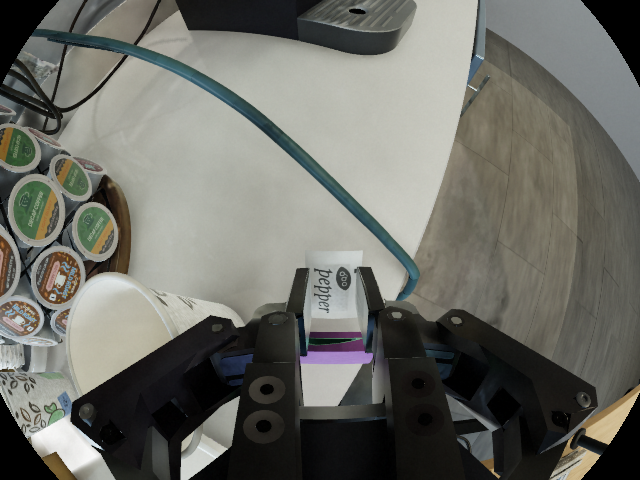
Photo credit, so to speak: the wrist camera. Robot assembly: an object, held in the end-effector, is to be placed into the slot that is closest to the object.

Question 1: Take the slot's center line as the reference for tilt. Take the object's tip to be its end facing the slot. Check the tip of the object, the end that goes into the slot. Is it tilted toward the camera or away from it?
Toward the camera
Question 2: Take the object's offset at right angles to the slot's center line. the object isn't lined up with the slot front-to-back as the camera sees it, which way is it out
back, away from the camera
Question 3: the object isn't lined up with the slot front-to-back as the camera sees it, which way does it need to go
forward, toward the camera
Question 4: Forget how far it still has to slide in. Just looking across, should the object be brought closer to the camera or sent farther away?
closer
